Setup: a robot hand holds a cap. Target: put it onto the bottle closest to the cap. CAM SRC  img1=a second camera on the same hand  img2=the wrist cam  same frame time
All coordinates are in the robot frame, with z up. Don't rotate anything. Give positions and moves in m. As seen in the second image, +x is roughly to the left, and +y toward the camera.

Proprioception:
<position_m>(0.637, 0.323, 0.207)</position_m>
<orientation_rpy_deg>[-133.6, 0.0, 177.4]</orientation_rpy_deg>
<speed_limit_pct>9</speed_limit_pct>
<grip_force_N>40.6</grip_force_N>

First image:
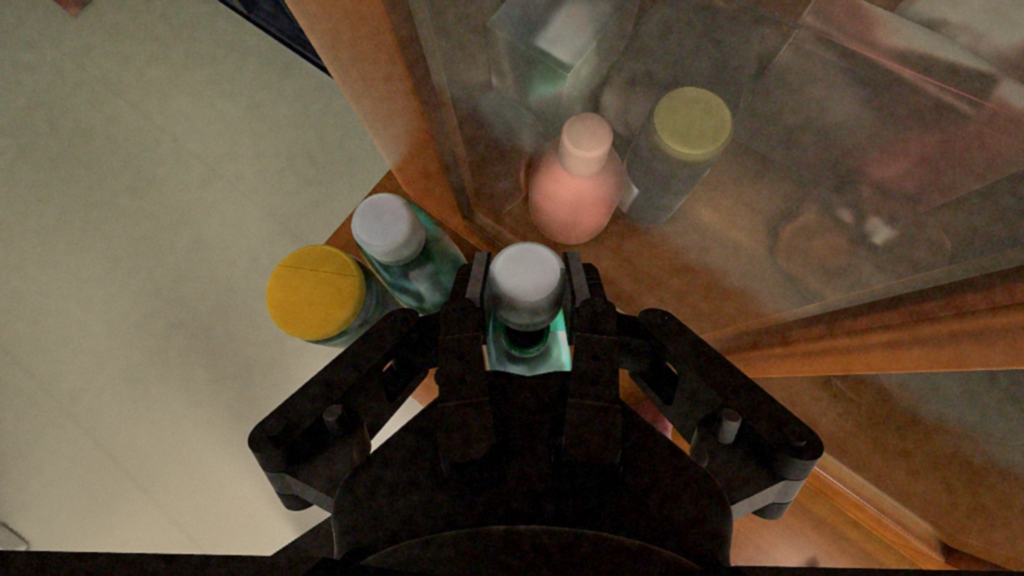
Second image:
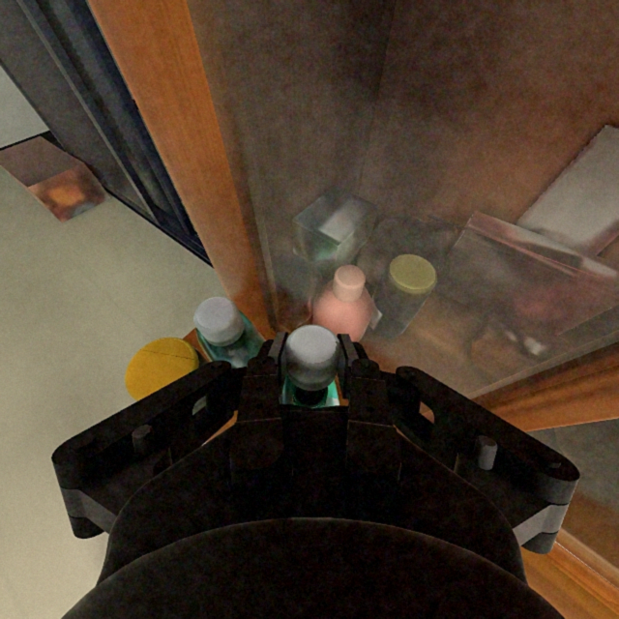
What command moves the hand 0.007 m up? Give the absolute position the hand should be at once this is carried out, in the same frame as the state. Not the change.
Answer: (0.637, 0.323, 0.214)
